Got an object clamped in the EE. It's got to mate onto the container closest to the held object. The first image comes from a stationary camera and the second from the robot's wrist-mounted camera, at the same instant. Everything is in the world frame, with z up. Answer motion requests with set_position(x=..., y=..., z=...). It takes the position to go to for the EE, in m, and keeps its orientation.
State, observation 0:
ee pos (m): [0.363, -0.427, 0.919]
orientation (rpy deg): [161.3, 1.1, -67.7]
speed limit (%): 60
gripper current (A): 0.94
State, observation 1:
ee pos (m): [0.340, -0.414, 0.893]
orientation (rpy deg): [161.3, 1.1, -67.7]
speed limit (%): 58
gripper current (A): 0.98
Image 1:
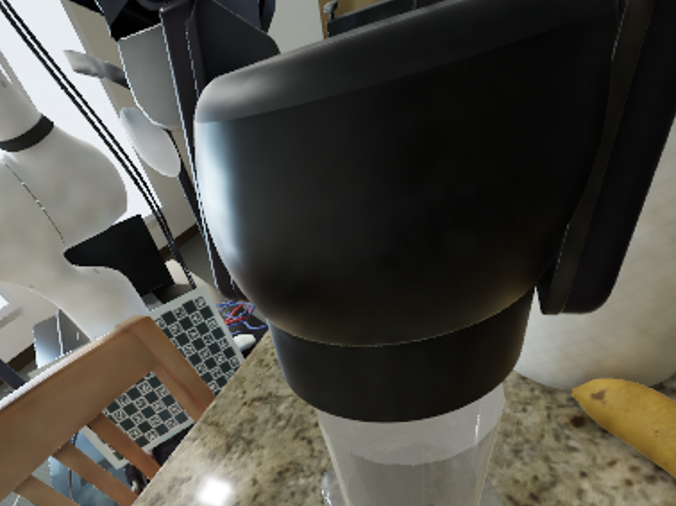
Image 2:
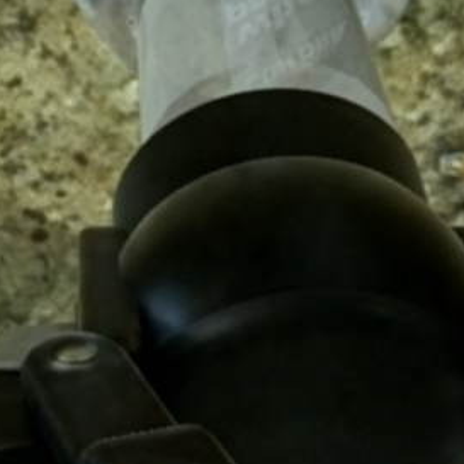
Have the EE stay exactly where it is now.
set_position(x=0.340, y=-0.414, z=0.893)

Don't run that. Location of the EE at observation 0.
[0.363, -0.427, 0.919]

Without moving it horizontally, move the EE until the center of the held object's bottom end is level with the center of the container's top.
set_position(x=0.340, y=-0.414, z=0.880)
